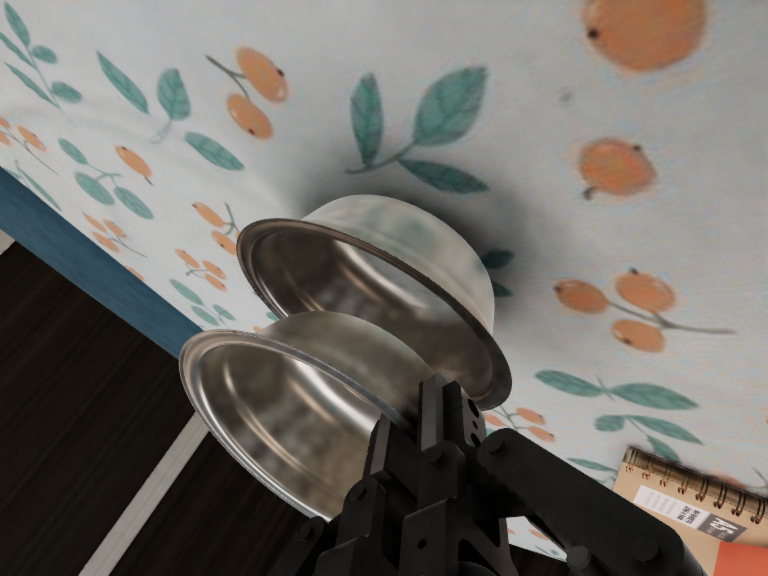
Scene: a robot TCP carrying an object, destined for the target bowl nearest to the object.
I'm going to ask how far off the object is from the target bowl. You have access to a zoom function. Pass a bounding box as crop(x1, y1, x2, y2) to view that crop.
crop(190, 90, 650, 550)
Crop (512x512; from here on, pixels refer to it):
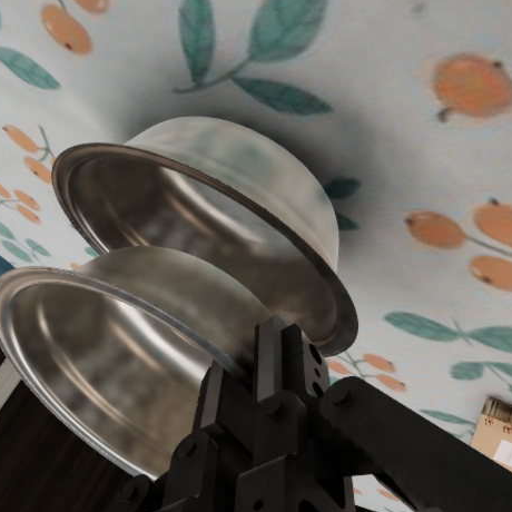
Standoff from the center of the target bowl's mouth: 14.4 mm
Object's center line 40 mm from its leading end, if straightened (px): (148, 408)
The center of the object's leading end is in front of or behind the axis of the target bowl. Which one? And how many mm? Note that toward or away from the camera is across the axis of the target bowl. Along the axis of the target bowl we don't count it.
Behind, 9.6 mm
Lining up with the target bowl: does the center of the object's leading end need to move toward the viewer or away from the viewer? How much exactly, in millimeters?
Toward, 9.6 mm
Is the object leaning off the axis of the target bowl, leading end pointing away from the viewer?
Yes
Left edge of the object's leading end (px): (127, 266)
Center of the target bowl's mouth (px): (196, 264)
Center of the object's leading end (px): (201, 317)
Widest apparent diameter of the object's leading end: 181 px
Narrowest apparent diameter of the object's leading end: 94 px
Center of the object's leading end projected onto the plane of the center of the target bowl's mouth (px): (218, 287)
